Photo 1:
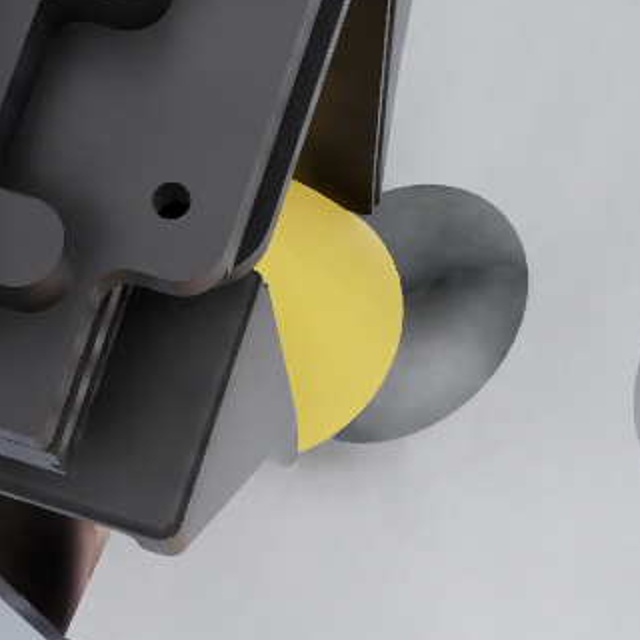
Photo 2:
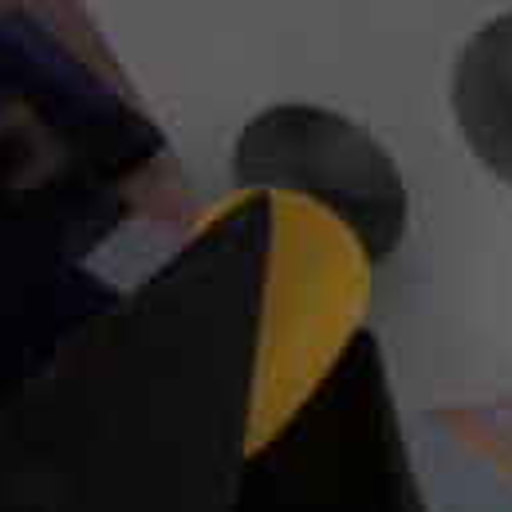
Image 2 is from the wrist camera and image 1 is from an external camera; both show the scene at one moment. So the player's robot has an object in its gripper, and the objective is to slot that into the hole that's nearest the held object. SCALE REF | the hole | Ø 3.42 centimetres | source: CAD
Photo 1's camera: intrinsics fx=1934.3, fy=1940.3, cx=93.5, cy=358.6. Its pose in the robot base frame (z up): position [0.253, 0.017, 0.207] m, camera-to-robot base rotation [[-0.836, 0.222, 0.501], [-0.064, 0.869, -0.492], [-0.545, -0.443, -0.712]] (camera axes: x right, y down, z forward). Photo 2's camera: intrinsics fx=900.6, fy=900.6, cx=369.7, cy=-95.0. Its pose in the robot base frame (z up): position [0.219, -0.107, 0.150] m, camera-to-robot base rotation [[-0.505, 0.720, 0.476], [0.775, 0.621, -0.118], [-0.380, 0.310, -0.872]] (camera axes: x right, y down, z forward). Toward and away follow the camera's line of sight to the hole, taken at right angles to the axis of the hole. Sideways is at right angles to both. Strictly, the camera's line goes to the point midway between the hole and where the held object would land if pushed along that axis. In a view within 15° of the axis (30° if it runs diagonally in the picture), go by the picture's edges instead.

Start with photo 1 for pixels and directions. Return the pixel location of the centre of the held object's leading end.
(271, 328)
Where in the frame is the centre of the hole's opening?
(390, 310)
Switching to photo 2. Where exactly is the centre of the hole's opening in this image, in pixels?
(316, 189)
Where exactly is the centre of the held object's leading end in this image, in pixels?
(280, 263)
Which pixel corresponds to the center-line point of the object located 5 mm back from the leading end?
(272, 282)
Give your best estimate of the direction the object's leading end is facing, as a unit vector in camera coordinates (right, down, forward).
[0.21, -0.32, 0.93]
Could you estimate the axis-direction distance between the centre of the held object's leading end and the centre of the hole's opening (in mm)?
7
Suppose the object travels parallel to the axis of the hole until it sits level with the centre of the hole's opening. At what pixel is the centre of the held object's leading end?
(299, 236)
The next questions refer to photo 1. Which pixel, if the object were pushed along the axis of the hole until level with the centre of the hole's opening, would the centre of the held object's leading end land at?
(300, 356)
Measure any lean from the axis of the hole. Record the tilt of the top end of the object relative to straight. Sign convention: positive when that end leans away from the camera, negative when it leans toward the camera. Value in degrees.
-10.4°
